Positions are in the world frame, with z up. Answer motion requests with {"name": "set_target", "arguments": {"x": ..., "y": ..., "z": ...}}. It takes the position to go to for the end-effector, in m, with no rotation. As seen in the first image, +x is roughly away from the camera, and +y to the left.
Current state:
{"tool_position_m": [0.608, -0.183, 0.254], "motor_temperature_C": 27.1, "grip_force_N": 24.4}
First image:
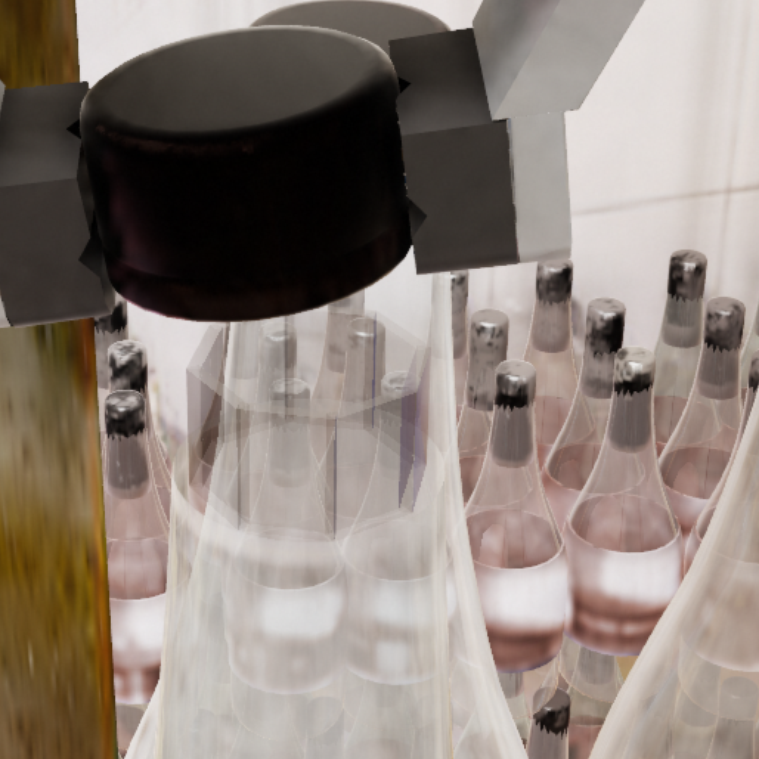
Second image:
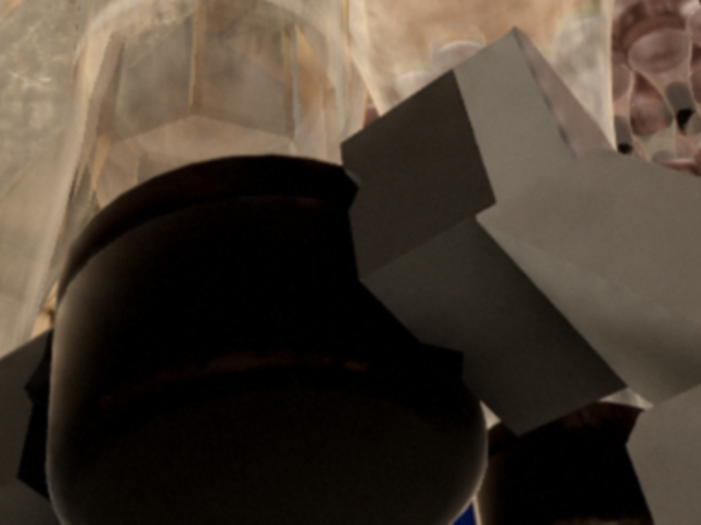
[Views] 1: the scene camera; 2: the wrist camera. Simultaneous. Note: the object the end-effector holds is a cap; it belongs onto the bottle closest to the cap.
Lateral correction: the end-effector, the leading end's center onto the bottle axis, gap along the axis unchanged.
{"name": "set_target", "arguments": {"x": 0.608, "y": -0.188, "z": 0.254}}
